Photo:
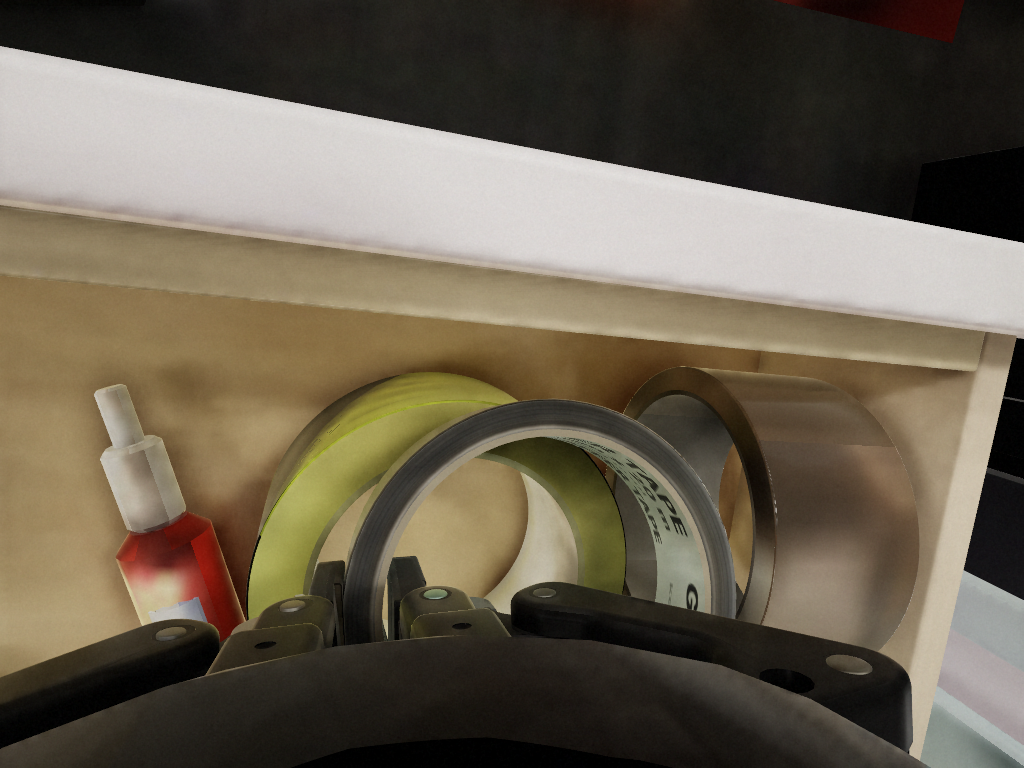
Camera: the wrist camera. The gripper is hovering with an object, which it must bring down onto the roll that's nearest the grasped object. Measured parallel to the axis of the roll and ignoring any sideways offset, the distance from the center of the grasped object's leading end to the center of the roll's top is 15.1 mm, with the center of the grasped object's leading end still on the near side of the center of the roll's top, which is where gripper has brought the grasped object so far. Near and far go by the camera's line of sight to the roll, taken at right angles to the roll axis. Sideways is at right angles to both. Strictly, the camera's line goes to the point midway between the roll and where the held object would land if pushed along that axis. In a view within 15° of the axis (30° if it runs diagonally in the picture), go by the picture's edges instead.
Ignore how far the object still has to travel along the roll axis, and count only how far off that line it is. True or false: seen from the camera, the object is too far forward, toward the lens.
True

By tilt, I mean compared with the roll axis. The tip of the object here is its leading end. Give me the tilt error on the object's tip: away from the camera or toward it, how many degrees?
Away from the camera, 15°

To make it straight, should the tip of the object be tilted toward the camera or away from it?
The tip should be tilted 15° toward the camera.

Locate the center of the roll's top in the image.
(451, 588)

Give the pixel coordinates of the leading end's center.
(525, 579)

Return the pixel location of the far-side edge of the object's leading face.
(604, 731)

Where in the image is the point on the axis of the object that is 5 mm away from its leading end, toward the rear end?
(530, 583)

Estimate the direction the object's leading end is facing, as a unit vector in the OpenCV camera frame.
[-0.23, 0.08, 0.97]

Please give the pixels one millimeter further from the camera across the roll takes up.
3.2

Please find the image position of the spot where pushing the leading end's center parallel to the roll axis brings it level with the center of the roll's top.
(510, 553)

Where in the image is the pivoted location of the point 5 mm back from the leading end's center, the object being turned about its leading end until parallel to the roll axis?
(531, 588)

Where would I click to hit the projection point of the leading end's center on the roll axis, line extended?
(462, 617)
